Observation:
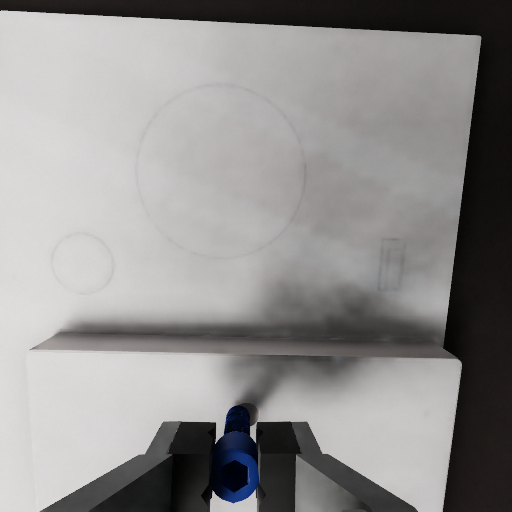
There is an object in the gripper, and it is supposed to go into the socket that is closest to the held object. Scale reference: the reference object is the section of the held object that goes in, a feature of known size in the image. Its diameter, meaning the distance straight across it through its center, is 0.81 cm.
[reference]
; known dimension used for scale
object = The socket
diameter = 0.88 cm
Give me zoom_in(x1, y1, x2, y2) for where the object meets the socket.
zoom_in(160, 360, 300, 500)
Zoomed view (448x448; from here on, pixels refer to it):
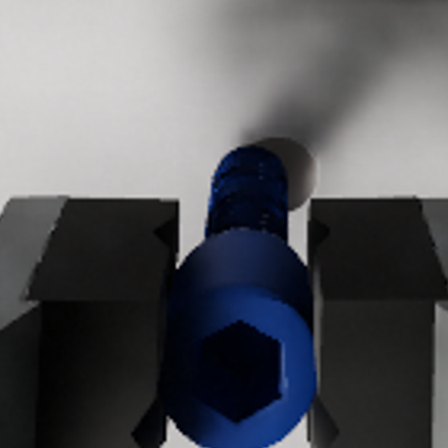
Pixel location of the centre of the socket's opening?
(276, 176)
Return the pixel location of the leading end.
(249, 181)
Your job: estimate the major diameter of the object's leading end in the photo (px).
78 px
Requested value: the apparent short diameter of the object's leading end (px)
74 px
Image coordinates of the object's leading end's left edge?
(212, 180)
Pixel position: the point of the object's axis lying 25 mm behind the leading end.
(239, 341)
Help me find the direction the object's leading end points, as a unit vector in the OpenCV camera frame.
[-0.03, 0.07, 1.00]
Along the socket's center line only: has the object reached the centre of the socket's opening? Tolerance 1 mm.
yes
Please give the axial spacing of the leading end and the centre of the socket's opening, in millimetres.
1.0 mm
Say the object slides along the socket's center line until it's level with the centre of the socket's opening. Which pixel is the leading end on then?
(250, 175)
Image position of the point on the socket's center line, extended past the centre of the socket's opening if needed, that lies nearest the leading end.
(276, 183)
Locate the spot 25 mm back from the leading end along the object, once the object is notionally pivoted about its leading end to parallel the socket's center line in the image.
(236, 399)
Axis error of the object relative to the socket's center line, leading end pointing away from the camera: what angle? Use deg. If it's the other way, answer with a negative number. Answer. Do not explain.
11
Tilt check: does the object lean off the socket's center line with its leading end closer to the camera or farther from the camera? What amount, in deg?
farther, 11 degrees
